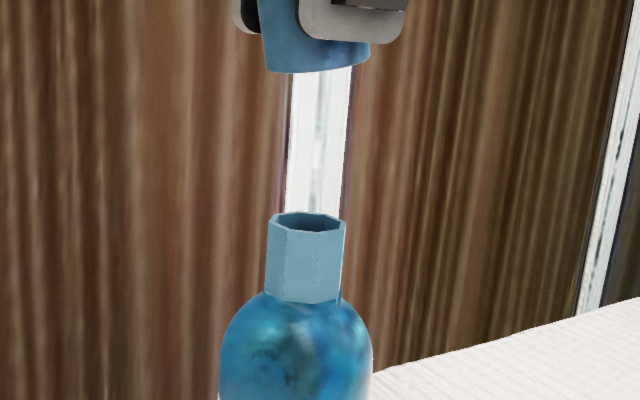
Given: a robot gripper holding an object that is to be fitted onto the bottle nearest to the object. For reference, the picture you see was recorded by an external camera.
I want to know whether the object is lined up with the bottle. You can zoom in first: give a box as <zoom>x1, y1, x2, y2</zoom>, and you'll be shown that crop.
<zoom>200, 0, 520, 320</zoom>
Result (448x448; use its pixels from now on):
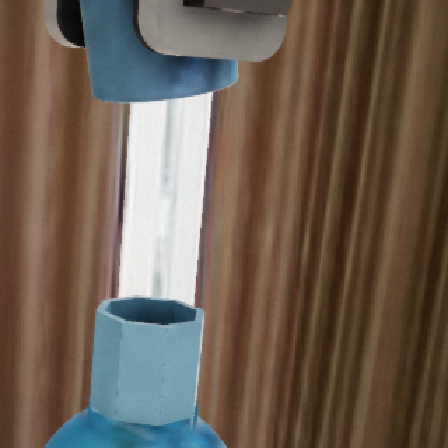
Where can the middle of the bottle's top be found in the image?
(150, 310)
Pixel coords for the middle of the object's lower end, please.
(165, 89)
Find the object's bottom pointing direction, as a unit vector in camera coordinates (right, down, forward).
[0.11, 0.93, 0.34]
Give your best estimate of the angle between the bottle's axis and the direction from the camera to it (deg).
73 degrees
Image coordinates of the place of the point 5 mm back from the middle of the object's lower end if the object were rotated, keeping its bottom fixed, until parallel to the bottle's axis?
(167, 57)
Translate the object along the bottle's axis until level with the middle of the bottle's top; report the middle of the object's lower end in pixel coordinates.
(148, 305)
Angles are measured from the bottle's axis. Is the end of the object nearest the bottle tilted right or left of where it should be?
right
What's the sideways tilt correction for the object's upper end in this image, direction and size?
Right, 11°
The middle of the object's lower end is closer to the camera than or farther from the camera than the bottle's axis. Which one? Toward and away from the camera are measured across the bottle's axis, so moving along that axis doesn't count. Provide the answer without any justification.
Farther
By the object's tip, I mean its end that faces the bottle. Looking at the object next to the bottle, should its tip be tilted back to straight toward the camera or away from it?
Its tip should be tilted back toward the camera.
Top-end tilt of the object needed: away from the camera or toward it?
The top end needs tilting 6° away from the camera.
